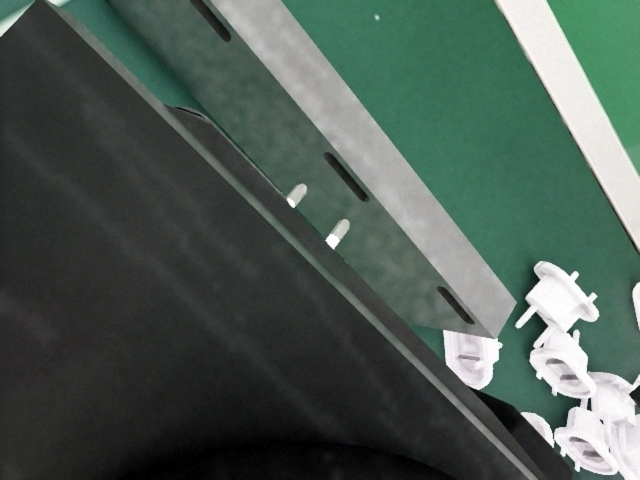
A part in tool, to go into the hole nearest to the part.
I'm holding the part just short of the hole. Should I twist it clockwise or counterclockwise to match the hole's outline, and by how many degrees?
Clockwise, 16 degrees.
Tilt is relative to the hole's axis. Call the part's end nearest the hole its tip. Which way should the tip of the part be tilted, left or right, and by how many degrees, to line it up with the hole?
Right, 2 degrees
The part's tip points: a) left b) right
a
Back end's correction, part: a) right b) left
b
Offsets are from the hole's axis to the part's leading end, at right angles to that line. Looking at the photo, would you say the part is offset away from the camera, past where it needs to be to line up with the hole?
No
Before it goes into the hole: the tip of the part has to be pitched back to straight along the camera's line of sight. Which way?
Toward the lens
